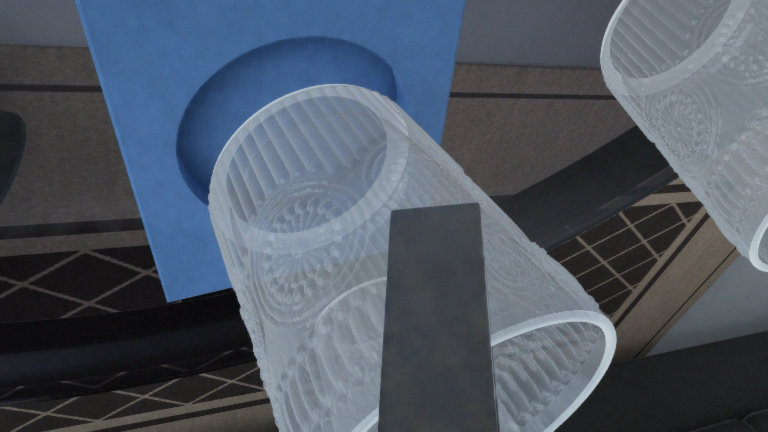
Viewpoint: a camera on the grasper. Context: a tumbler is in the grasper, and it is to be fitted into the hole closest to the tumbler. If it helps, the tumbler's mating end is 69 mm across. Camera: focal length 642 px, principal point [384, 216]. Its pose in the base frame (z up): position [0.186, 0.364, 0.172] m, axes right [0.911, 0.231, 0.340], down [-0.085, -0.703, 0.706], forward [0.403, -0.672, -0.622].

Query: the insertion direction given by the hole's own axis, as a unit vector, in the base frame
[0.00, 0.00, -1.00]
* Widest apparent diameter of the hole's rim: 238 px
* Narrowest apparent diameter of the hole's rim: 179 px
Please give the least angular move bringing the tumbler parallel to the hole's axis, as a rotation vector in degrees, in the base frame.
[3, -6, 0]
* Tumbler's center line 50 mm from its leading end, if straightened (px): [360, 293]
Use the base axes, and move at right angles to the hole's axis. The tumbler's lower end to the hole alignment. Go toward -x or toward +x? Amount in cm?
-x, 0.3 cm
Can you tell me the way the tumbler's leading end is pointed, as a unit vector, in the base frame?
[-0.11, -0.05, -0.99]
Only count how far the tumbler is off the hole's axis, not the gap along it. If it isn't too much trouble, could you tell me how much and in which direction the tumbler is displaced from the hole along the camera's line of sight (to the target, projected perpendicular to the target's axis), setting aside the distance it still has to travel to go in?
7 mm away from the camera
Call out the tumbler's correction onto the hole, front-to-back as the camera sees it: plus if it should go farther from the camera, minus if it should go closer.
-7 mm
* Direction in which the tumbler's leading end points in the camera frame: [-0.45, -0.66, 0.61]
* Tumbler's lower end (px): [310, 169]
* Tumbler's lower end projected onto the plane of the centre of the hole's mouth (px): [305, 157]
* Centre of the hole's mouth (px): [298, 141]
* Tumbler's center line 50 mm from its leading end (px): [380, 283]
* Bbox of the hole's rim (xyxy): [176, 37, 407, 223]
